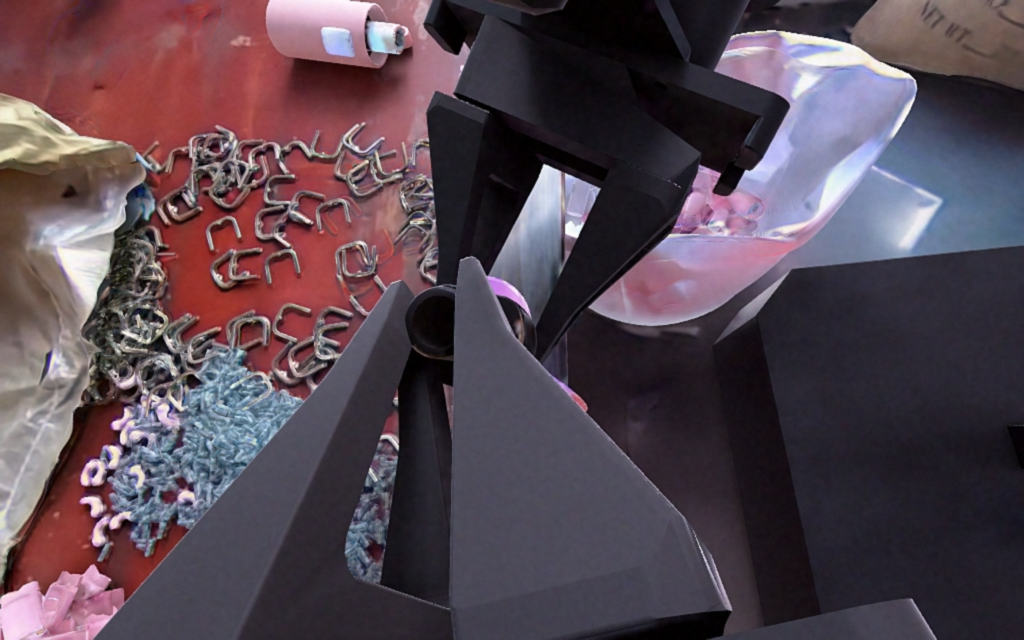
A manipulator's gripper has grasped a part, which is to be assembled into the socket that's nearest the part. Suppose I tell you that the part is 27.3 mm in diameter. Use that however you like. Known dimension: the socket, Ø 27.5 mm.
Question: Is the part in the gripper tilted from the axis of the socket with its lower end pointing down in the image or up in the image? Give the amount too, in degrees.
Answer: up, 8°
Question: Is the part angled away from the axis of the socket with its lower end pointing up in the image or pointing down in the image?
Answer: up
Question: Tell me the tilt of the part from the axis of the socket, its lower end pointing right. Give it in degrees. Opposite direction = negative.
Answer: 4
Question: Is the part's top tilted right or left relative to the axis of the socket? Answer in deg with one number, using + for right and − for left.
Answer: -4
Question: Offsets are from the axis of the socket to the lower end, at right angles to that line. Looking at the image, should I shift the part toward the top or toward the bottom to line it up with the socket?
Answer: Shift it toward the top of the image.
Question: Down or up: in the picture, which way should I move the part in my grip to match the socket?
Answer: up
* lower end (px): [492, 341]
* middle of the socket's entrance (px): [481, 322]
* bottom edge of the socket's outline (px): [481, 366]
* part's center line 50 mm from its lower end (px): [441, 323]
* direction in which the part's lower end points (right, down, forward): [0.17, 0.12, 0.98]
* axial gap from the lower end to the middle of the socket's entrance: 4.0 mm
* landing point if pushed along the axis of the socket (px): [494, 344]
